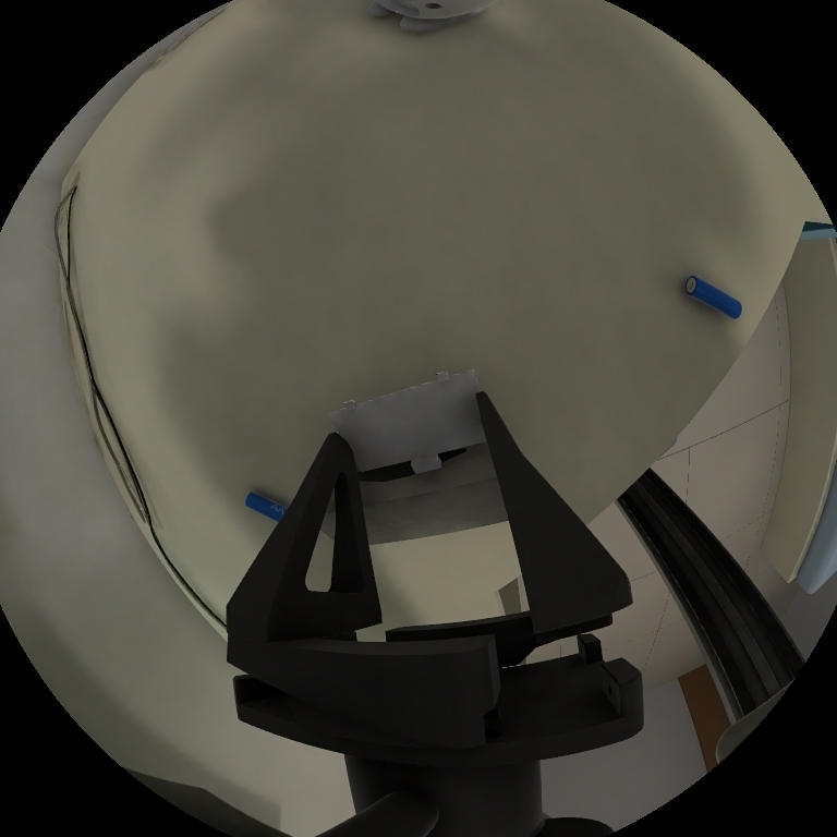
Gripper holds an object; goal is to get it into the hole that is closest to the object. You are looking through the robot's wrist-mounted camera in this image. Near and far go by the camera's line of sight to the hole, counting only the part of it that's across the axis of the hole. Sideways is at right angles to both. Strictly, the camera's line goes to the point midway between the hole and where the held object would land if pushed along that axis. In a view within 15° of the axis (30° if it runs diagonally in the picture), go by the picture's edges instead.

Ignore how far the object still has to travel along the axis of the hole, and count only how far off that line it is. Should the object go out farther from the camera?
Yes
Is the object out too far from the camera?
No
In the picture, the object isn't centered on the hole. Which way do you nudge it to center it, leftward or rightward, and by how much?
Leftward, 11.7 mm
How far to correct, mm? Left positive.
11.7 mm
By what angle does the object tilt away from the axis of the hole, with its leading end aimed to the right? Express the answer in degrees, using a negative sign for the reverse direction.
-4
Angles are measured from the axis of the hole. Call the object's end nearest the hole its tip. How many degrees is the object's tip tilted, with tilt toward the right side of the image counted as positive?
-4°
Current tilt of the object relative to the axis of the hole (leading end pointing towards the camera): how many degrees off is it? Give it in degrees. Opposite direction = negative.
+9
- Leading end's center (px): x=428, y=467
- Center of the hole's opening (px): x=398, y=469
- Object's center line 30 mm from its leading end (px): x=401, y=408
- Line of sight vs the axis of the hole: 45°
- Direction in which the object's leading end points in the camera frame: [0.34, 0.80, 0.49]
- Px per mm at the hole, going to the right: 2.2
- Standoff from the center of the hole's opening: 4.4 mm
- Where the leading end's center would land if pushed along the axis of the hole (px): x=431, y=473
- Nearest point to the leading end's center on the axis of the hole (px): x=394, y=463
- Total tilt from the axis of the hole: 10°
